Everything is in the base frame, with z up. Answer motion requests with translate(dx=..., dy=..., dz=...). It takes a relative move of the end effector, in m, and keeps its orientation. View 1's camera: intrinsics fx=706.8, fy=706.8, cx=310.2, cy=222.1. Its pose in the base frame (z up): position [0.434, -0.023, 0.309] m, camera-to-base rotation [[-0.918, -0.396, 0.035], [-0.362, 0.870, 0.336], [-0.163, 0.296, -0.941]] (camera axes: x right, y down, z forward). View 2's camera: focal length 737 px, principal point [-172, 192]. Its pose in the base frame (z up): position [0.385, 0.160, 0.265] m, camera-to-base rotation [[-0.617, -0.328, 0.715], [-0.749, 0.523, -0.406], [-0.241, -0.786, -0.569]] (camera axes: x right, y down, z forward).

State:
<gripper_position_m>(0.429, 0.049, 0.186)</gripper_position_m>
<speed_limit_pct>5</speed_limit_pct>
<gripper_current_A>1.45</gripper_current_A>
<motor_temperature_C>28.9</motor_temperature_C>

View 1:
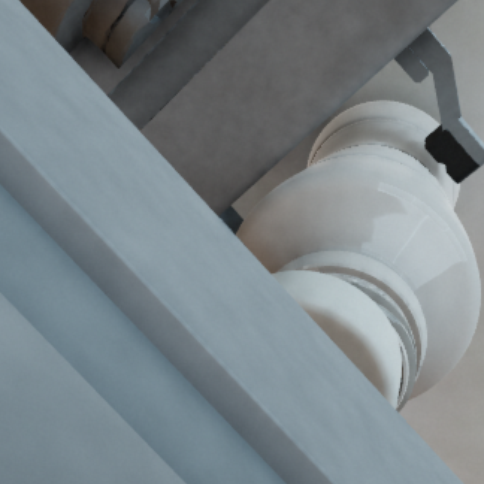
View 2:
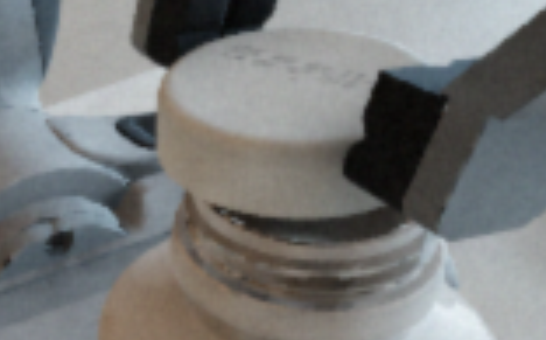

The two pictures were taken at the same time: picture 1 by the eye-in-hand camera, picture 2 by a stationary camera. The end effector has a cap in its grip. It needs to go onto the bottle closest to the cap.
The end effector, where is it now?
(0.429, 0.049, 0.186)
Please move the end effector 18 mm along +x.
translate(dx=0.018, dy=0.000, dz=0.000)
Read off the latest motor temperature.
28.9 C
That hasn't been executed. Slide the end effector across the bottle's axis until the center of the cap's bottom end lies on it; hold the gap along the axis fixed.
translate(dx=-0.005, dy=0.002, dz=0.000)
